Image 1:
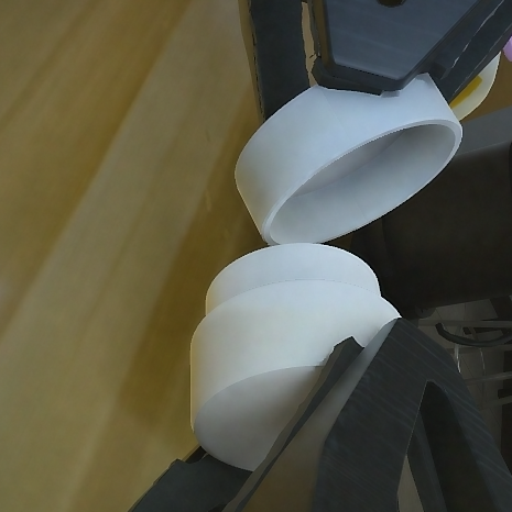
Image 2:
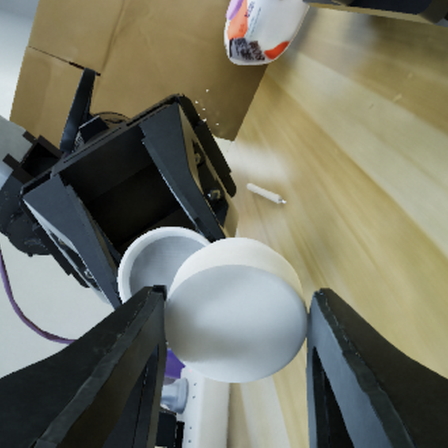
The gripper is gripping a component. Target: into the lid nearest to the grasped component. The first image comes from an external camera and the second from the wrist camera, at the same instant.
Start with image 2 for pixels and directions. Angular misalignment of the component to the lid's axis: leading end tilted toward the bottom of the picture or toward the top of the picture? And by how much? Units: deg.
up, 29°

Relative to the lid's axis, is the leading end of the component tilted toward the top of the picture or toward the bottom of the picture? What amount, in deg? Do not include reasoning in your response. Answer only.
up, 29°
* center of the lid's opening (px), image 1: (361, 190)
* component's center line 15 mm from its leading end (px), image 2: (235, 310)

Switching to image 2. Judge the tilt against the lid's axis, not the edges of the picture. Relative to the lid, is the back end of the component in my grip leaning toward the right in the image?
No
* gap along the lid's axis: 8.1 mm
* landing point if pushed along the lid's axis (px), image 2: (237, 286)
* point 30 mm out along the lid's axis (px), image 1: (458, 363)
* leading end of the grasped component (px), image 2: (237, 285)

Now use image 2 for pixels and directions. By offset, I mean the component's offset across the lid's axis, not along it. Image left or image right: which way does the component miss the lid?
Image right

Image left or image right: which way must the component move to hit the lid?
Image left
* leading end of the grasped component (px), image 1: (291, 302)
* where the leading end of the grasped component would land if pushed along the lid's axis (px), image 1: (271, 260)
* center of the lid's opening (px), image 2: (170, 279)

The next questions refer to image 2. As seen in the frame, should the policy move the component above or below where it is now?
Above

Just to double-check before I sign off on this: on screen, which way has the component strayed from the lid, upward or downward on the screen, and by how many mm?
Downward, 1.7 mm
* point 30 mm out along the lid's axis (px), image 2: (150, 270)
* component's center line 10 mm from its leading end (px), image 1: (297, 351)

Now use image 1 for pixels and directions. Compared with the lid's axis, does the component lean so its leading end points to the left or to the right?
right
